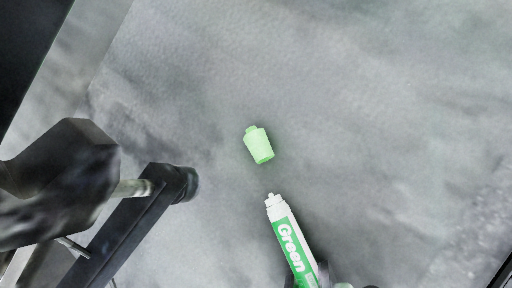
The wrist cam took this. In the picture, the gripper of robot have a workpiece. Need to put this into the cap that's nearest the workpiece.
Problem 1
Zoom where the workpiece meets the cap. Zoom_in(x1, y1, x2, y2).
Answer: zoom_in(180, 120, 330, 270)
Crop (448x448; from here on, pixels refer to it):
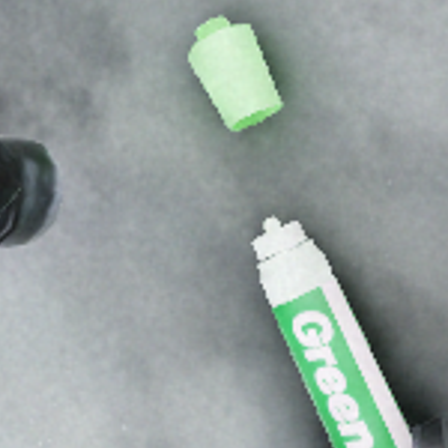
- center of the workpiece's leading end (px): (268, 218)
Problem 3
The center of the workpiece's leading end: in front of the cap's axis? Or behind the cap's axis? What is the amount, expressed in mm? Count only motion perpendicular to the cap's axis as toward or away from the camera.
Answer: Can't tell exactly from this view: somewhere between 4.0 mm in front and 14.0 mm behind. I'd look again from closer, or from another side.
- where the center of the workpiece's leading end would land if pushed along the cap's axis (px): (228, 133)
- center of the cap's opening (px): (255, 117)
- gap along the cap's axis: 24.4 mm
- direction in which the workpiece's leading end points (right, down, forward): [-0.41, -0.87, 0.28]
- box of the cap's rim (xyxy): [232, 104, 279, 129]
